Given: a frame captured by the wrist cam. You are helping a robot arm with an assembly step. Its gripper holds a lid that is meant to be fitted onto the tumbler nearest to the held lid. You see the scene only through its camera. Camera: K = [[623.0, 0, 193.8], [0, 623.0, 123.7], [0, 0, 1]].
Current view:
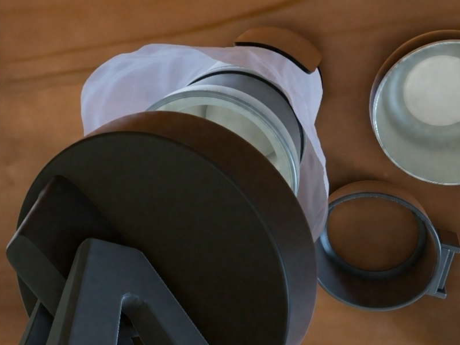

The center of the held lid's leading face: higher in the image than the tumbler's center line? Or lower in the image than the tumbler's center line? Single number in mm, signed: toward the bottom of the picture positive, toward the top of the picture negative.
-12.1
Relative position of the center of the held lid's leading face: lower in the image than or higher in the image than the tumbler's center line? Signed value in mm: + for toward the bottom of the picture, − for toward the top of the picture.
-12.1
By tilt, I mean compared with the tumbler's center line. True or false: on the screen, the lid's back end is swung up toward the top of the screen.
True
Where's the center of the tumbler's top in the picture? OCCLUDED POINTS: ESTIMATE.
(204, 179)
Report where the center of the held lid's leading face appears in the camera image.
(170, 256)
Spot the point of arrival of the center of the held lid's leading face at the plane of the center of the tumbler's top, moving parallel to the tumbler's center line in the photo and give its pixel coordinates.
(236, 152)
